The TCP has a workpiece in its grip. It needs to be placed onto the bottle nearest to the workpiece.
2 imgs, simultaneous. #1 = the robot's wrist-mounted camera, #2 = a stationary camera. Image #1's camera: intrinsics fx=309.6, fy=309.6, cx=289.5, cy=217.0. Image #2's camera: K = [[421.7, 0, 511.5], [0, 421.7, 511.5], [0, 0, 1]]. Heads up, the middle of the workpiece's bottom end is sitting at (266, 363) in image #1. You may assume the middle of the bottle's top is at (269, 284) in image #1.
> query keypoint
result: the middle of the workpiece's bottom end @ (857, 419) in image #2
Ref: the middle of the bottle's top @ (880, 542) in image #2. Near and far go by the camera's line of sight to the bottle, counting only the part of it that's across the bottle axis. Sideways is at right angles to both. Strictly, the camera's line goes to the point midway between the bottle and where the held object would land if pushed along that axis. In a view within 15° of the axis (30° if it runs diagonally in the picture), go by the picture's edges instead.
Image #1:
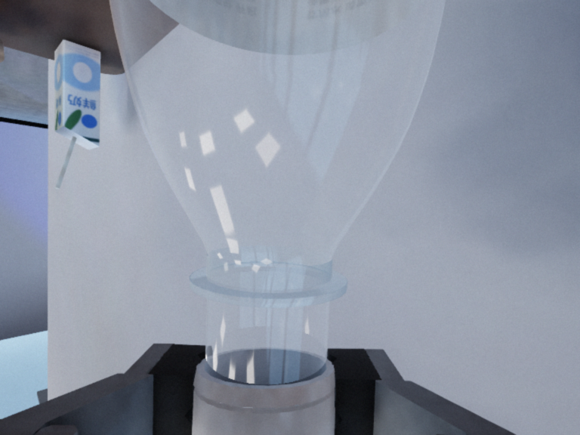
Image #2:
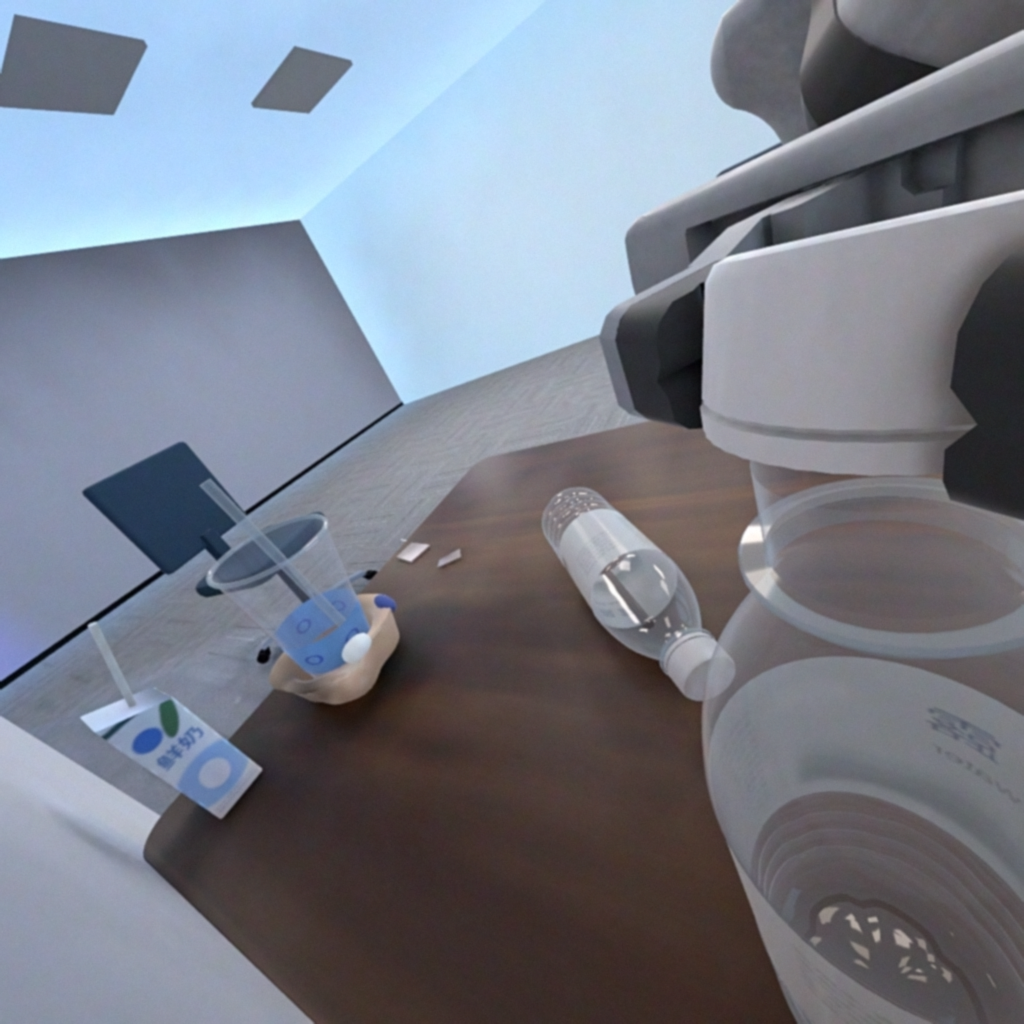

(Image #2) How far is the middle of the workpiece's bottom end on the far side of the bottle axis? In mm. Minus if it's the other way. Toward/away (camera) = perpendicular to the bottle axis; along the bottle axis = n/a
-2.0
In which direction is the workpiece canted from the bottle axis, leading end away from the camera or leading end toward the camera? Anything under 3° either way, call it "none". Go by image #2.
Toward
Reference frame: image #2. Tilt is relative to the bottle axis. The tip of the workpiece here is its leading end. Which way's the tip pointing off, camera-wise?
Toward the camera.
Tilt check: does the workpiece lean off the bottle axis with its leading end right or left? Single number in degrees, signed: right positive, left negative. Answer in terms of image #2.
-8
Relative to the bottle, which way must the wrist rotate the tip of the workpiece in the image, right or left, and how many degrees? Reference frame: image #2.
Right, 8 degrees
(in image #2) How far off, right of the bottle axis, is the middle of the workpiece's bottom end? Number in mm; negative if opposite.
-1.8
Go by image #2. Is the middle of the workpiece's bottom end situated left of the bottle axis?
Yes
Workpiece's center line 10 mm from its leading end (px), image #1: (264, 411)
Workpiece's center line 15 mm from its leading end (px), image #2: (882, 264)
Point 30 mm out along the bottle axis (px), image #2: (877, 307)
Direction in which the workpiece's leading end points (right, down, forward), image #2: [0.19, 0.88, 0.43]
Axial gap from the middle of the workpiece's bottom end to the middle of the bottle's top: 19.1 mm
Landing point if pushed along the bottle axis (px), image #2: (862, 551)
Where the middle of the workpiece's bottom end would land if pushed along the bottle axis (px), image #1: (269, 281)
